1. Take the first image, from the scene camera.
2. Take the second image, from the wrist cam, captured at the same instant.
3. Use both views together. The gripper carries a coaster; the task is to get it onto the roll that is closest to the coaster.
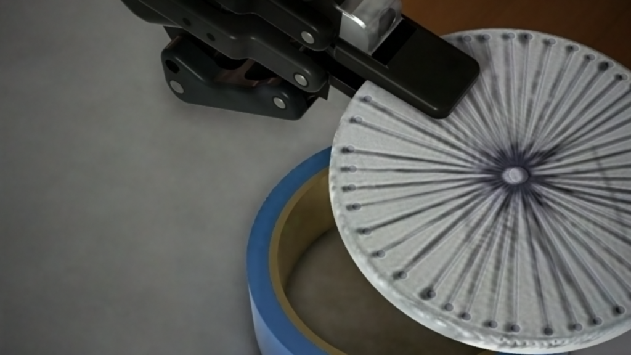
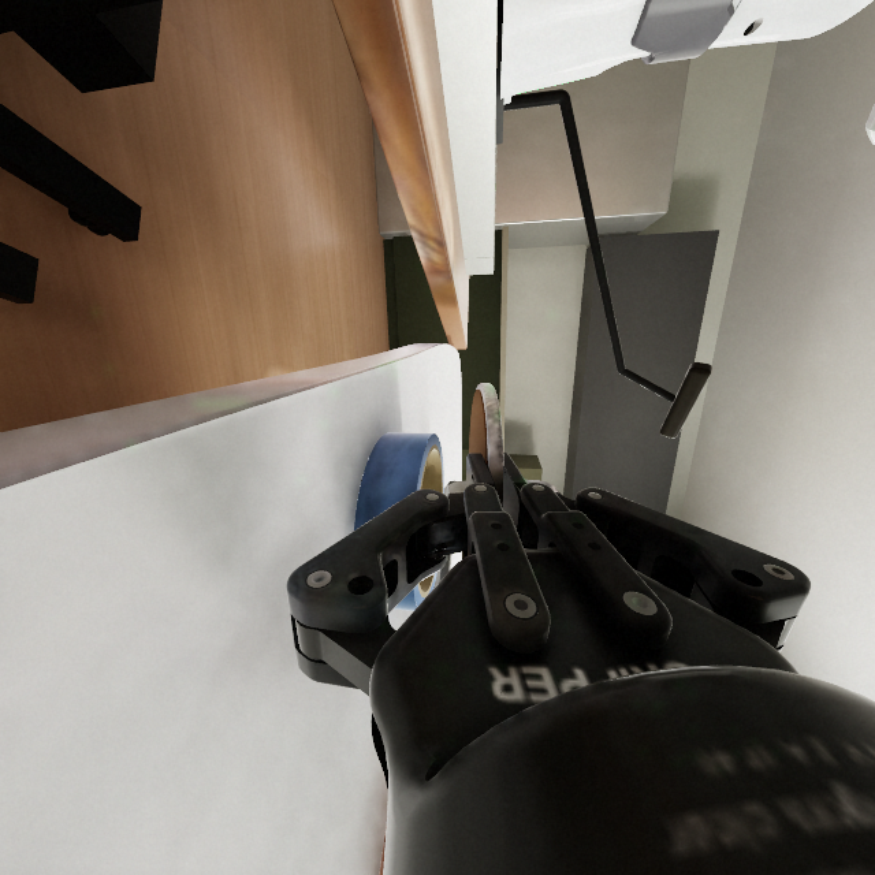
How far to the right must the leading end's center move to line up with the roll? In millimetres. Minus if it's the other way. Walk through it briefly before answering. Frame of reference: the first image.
Leading end at (514, 190), roll at (412, 254)
Gap along the axis ≈ 22.8 mm
Pushed straight on, it lands at (510, 239)
Its miss has a component of 96.9 px to the right
Scale that way ≈ 3.49 px/mm
Offset = 96.9 / 3.49 = 27.8 mm
Final answer: -27.8
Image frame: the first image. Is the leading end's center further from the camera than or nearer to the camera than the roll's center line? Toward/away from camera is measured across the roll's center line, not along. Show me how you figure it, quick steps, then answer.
The first image: leading end at (514, 190), roll at (412, 254)
The second image: leading end at (475, 471), roll at (432, 516)
Let g be the gap along the axis, d the offset away from the first image's camera, and s the offset to the right in the first image
s ≈ 27.7 mm
In the first image it looks 17.7 mm out along the axis: 0.59 g + 0.81 d - 0.04 s = 17.7
In the second image it looks 23.6 mm out along the axis: 0.99 g - 0.15 d + 0.07 s = 23.6
Solving: g = 22.9 mm, d = 6.6 mm
Final answer: Further
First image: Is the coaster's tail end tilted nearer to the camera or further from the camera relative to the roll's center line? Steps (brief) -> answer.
If it were straight, the coaster would be seen about 39° from end-on
It's seen about 34° from end-on
Its tail end leans 39 - 34 = 5° nearer to the camera, so its leading end points further from the camera
Final answer: Nearer
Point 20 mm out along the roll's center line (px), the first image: (412, 212)
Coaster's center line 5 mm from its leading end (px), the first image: (516, 180)
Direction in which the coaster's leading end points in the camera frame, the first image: [-0.05, 0.54, 0.84]
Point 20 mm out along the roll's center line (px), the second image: (467, 519)
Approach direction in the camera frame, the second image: [-0.99, -0.03, 0.16]
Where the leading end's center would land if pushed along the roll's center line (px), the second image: (437, 469)
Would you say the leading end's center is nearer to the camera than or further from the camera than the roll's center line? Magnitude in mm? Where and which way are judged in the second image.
Further, 8.6 mm
